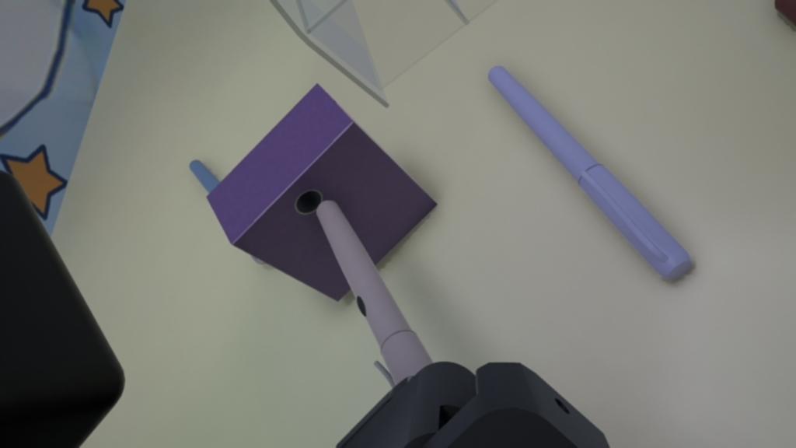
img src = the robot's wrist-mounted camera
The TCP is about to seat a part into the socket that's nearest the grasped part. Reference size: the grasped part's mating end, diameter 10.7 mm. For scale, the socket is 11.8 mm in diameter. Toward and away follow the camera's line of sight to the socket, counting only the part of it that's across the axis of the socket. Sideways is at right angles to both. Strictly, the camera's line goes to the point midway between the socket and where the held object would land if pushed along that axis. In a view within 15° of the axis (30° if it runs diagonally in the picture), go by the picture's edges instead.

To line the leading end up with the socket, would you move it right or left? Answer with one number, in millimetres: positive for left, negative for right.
5
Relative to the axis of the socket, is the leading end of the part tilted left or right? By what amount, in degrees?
right, 5.1°
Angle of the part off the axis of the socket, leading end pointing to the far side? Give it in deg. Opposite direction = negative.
8.8
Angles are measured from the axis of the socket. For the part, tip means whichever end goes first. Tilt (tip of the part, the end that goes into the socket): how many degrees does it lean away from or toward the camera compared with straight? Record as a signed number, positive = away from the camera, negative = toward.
8.8°
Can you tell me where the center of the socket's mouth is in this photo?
(308, 202)
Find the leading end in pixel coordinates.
(326, 207)
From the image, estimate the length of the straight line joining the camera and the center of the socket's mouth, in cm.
26.2 cm
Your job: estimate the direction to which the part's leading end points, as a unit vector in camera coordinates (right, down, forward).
[-0.37, -0.55, 0.75]
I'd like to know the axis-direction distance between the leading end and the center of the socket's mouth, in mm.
8 mm
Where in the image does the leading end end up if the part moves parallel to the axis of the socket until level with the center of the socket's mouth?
(318, 198)
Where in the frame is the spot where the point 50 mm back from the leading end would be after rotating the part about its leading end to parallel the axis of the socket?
(381, 283)
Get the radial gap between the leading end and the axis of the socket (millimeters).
5 mm
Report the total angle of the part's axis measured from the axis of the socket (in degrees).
10.1°
